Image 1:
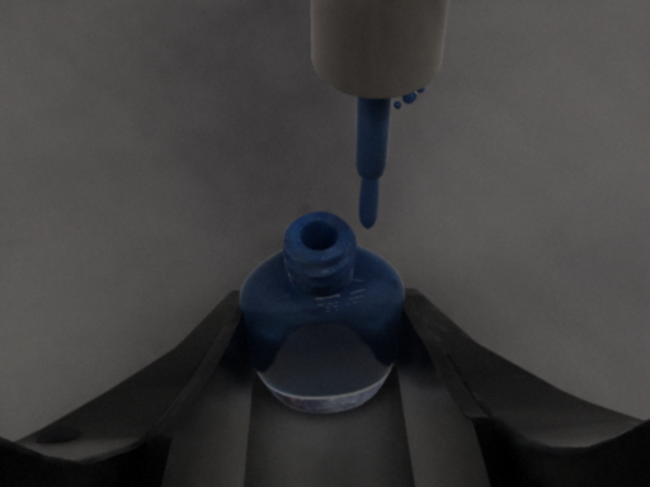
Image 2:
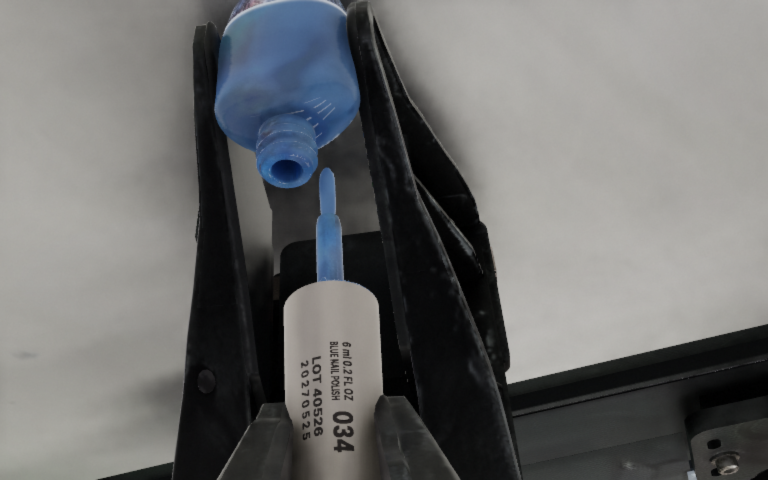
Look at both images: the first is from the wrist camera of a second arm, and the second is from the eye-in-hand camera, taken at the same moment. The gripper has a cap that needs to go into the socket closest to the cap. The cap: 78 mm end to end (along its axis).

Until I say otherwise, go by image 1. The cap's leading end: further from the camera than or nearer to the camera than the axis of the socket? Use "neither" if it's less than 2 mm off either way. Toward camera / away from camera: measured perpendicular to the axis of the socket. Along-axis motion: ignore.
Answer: neither
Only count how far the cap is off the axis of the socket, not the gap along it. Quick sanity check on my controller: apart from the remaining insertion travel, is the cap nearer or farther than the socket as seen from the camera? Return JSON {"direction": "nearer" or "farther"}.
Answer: {"direction": "farther"}
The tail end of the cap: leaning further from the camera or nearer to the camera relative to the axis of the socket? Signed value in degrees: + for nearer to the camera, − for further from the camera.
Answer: -1
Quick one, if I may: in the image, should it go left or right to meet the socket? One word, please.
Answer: left
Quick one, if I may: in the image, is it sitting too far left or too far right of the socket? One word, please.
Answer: right
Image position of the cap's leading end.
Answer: (367, 225)
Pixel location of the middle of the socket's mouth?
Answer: (318, 234)
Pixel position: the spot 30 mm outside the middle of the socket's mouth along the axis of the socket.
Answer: (314, 100)
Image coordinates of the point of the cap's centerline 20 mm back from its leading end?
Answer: (372, 138)
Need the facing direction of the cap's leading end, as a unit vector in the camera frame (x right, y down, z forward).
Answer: [0.02, 0.61, 0.79]
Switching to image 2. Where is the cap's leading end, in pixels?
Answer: (326, 169)
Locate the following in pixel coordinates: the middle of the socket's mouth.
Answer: (286, 171)
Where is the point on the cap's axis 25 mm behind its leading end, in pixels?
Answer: (329, 267)
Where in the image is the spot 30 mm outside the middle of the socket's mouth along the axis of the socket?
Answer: (287, 291)
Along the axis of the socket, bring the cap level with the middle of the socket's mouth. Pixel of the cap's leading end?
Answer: (326, 164)
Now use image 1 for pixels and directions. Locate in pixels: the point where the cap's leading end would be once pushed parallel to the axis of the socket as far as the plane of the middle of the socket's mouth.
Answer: (367, 231)
